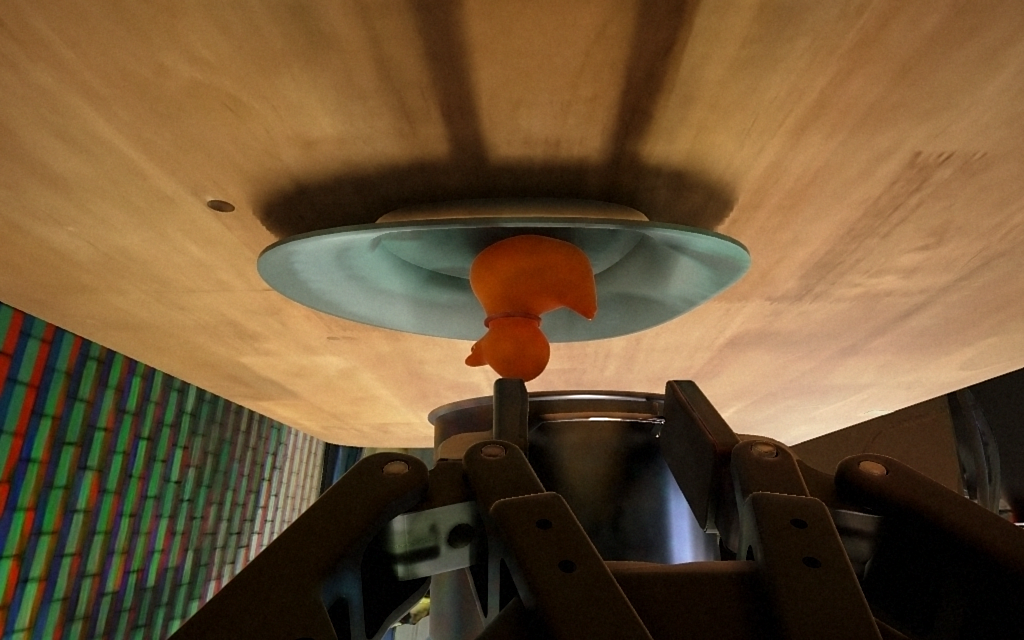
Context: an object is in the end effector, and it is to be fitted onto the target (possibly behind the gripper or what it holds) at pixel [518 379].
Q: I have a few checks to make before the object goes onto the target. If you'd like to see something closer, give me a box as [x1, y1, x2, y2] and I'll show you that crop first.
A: [320, 240, 720, 640]
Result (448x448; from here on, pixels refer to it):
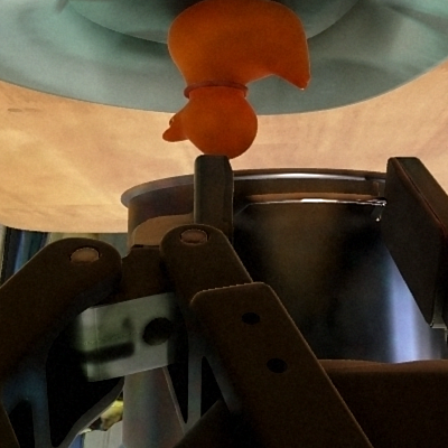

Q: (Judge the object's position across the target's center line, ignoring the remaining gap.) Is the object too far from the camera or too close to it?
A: Too close to the camera, by 8.9 mm.

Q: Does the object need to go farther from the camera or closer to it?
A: Farther from the camera, by 8.9 mm.

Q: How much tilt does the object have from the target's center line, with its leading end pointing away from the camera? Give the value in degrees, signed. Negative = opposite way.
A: -1

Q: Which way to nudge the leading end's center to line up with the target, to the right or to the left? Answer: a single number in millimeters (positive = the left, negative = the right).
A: 17.3

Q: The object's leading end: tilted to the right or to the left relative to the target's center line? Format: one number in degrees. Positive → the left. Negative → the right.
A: 0
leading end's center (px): (278, 197)
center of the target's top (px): (222, 155)
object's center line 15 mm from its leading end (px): (279, 247)
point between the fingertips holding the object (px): (304, 191)
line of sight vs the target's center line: 77°
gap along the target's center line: 15.2 mm
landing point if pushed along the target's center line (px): (276, 148)
